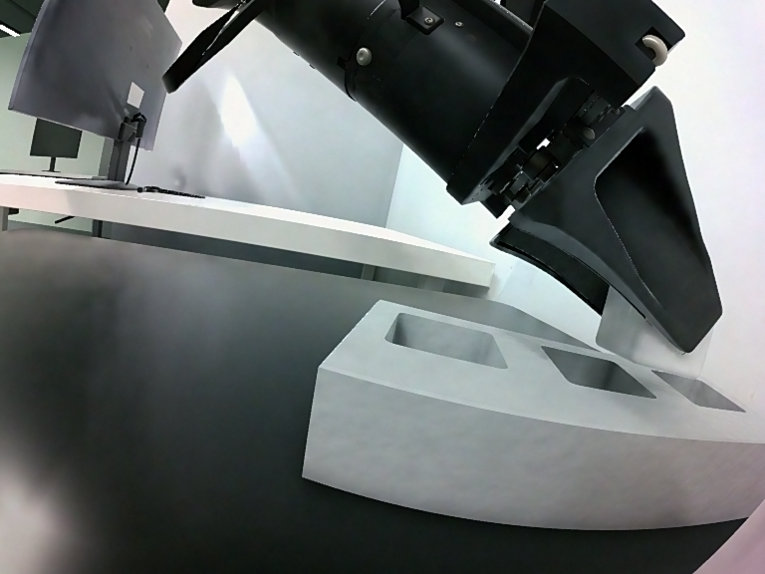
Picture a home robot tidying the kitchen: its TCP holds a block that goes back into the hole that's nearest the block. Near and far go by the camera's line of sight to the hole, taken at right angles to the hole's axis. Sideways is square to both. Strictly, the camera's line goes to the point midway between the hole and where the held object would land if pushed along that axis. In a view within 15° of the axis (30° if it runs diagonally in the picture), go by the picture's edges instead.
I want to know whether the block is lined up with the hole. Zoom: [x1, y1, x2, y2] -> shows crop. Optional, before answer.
[475, 210, 765, 500]
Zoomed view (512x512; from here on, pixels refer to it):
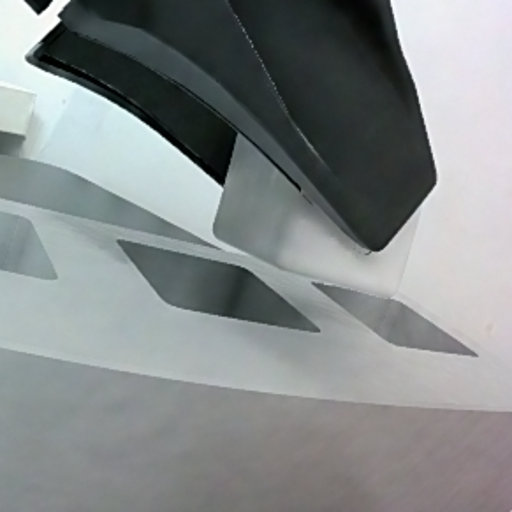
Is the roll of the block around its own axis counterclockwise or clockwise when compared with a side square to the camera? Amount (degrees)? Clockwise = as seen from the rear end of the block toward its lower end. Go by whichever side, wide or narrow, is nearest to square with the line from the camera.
35 deg counterclockwise
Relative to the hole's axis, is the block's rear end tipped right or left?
Left
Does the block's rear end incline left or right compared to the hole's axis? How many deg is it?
2 deg left
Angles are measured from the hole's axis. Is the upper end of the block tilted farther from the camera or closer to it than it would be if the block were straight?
farther
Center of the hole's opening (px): (213, 283)
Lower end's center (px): (298, 269)
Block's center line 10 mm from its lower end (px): (312, 221)
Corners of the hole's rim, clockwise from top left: (111, 236), (246, 267), (326, 335), (166, 305)
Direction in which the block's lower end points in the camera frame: [-0.25, 0.96, 0.08]
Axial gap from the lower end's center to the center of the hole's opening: 8 mm
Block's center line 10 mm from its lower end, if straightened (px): (314, 222)
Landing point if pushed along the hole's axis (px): (285, 303)
